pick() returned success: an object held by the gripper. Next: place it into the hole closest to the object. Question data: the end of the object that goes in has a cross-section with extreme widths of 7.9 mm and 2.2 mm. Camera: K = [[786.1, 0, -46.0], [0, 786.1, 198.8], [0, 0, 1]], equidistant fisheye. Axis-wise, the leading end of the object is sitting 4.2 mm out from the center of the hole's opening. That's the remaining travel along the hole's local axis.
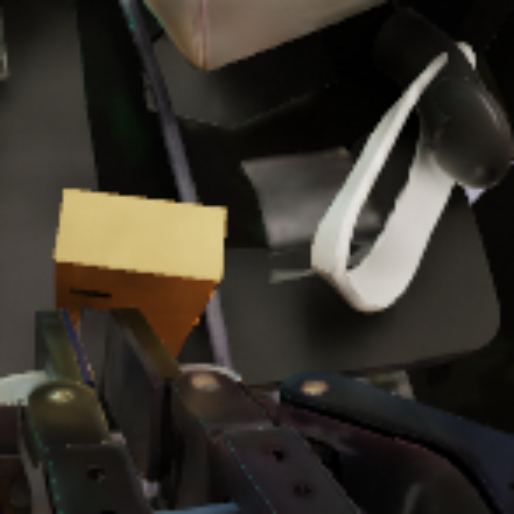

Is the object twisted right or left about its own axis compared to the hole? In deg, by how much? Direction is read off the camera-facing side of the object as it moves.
Hard to tell from this view: somewhere between 17° left and 30° right. I'd look again from closer, or from another side.
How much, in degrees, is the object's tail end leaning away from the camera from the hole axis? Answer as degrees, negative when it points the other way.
13
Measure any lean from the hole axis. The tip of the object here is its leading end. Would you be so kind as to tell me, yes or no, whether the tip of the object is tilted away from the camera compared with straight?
No
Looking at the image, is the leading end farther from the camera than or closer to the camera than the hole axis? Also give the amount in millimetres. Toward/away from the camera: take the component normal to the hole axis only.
Unclear from this view: somewhere between 8.0 mm closer and 2.0 mm farther. I'd look again from closer, or from another side.
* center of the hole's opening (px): (90, 293)
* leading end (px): (98, 309)
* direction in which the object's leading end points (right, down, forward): [0.20, -0.96, 0.18]
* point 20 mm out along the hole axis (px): (78, 377)
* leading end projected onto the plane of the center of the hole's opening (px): (101, 292)
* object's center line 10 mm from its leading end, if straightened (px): (92, 351)
